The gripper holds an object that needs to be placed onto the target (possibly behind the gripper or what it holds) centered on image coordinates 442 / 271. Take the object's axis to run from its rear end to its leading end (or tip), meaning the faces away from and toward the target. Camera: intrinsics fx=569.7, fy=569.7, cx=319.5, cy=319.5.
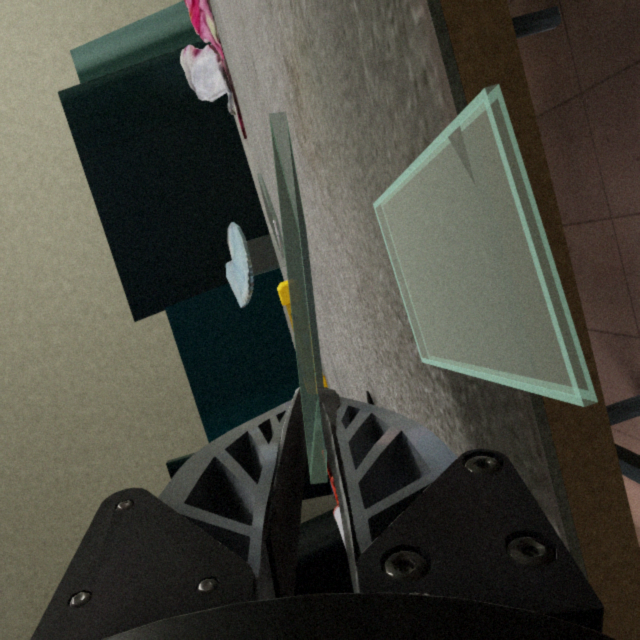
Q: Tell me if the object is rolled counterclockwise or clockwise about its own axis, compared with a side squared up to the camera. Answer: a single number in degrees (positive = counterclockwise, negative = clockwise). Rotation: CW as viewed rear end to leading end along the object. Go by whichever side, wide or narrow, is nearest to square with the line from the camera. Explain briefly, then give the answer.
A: Across its leading end, its midline runs from (299, 190) to (326, 428)
Square to the camera, that would run from (299, 189) to (326, 427)
So it's rolled about 2° counterclockwise
Answer: 2

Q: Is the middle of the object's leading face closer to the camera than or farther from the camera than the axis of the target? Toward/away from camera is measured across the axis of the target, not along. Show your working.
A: Leading end at (312, 309), target at (442, 271)
Gap along the axis ≈ 53.7 mm
Pushed straight on, it lands at (447, 267)
Its miss has a component of 5.6 px closer to the camera
Scale that way ≈ 0.85 px/mm
Offset = 5.6 / 0.85 = 6.6 mm
Answer: closer

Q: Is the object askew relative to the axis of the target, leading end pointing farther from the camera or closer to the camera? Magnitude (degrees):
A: closer, 6 degrees

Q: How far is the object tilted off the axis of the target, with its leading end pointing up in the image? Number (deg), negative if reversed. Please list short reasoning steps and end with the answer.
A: Leading end at (312, 309)
10 mm back along its center line: (286, 312)
If it were straight, that would be at (287, 317)
The difference has a component of 5.1 px up in the image
At about 2.7 px/mm, that's 5.1 / 2.7 = 1.9 mm
Its rear end leans asin(1.9 / 10) = 11° that way, so its leading end points down in the image
Answer: -11

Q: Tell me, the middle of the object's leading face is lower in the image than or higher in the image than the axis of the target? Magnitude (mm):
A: higher, 0.9 mm

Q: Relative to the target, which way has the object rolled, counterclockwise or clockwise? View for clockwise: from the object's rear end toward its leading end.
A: counterclockwise
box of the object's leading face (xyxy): [285, 111, 327, 488]
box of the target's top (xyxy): [372, 81, 584, 408]
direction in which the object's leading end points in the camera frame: [0.99, -0.11, 0.00]
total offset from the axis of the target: 6.7 mm
